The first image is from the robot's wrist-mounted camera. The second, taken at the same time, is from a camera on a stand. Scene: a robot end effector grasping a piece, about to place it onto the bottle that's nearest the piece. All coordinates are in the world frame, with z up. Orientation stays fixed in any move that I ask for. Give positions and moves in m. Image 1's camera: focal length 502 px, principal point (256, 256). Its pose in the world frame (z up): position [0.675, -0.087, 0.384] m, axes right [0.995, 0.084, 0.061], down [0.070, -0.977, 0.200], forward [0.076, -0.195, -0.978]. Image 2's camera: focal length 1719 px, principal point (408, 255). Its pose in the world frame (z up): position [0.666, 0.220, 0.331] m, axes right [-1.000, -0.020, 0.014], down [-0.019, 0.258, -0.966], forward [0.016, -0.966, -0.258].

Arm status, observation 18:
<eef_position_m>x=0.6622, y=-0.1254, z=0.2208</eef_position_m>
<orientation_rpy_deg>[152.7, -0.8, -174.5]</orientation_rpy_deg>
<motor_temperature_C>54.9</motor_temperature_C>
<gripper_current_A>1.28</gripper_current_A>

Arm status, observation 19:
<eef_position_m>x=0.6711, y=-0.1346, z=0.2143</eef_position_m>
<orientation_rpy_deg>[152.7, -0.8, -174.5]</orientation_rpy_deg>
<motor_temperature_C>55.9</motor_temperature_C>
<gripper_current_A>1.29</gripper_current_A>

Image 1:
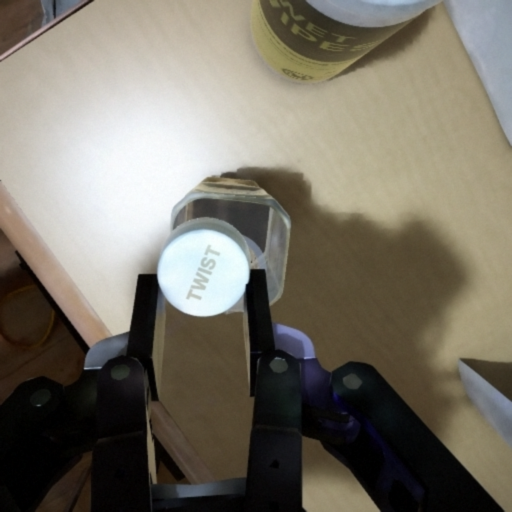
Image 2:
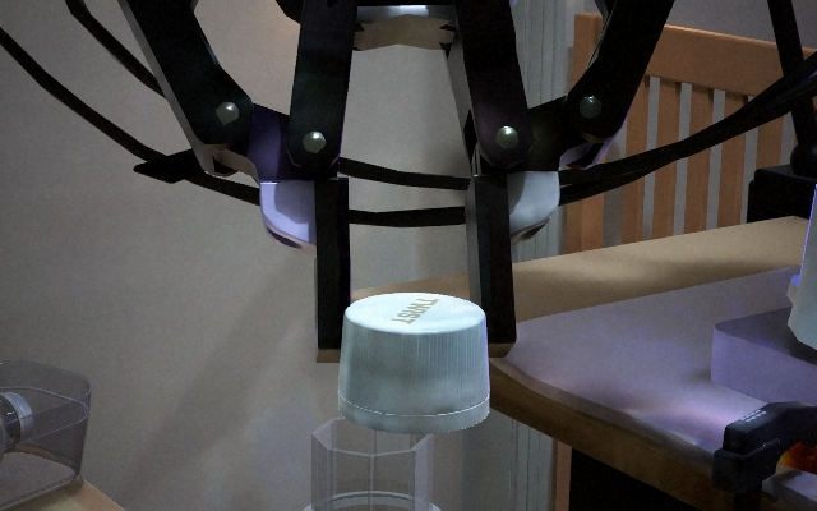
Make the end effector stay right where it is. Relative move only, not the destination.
x=0.0000, y=0.0000, z=0.0000
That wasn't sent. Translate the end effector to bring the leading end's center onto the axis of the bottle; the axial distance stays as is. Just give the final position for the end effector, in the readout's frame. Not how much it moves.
x=0.6801, y=-0.1444, z=0.2143
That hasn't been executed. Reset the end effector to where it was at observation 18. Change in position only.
x=-0.0089, y=0.0092, z=0.0065
